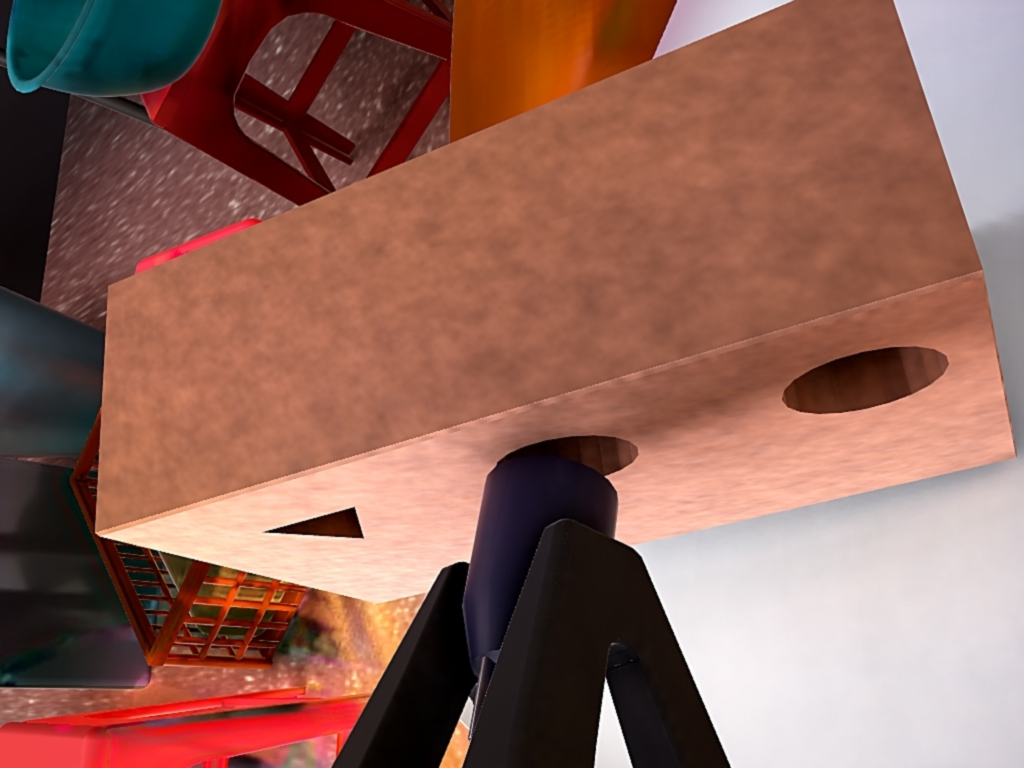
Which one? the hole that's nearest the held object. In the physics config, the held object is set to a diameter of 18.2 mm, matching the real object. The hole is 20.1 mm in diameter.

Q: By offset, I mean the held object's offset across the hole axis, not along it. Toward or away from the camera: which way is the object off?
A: Toward the camera

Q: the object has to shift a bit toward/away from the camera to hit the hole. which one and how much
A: away, 2.4 mm

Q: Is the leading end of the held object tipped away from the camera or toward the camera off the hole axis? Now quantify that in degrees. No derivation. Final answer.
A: Away, 17°

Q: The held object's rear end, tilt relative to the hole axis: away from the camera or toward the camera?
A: Toward

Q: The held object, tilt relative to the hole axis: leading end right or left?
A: Right

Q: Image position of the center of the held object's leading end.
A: [550, 495]

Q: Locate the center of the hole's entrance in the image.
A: [566, 462]

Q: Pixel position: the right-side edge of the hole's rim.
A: [639, 452]

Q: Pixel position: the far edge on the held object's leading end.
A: [551, 531]

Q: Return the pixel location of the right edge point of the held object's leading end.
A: [618, 499]

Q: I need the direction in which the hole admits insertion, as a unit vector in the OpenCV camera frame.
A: [-0.11, -0.91, 0.40]

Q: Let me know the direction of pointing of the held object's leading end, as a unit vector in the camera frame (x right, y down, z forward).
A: [0.15, -0.77, 0.63]

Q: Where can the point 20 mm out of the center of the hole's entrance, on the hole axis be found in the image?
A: [586, 604]

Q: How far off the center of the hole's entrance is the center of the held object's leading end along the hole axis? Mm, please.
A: 5.2 mm

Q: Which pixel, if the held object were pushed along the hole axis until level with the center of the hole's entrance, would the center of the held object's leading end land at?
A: [546, 459]
